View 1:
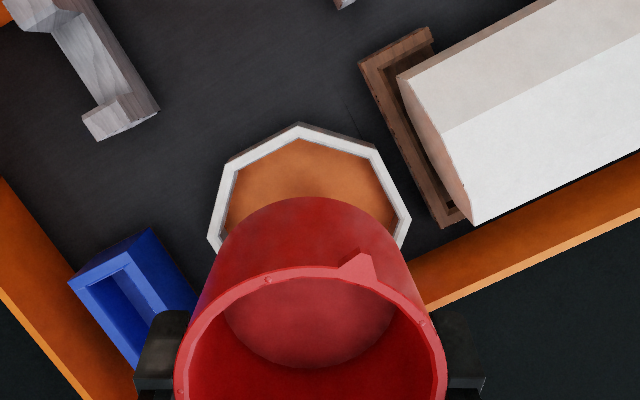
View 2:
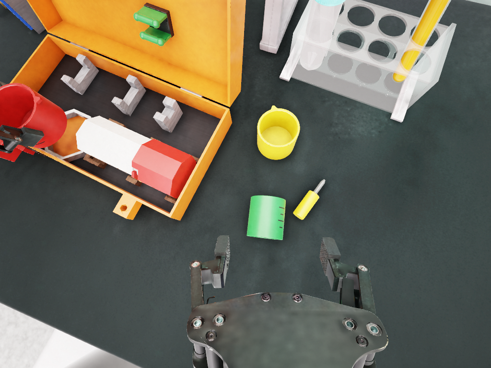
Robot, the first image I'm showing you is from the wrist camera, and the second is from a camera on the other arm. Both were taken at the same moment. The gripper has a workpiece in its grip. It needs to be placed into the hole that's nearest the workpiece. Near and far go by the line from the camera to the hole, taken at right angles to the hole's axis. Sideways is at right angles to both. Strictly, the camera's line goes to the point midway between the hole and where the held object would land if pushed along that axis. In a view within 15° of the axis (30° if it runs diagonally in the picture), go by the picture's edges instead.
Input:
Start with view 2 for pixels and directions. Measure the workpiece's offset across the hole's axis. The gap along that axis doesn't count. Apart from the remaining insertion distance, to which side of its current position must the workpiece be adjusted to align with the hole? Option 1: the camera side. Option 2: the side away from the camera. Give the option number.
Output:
1

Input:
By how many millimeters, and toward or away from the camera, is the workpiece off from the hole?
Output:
2 mm away from the camera.

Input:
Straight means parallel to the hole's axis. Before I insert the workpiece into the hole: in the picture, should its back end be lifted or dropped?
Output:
Lifted

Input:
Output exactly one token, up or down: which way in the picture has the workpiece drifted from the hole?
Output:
down

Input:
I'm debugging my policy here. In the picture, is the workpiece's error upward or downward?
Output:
Downward
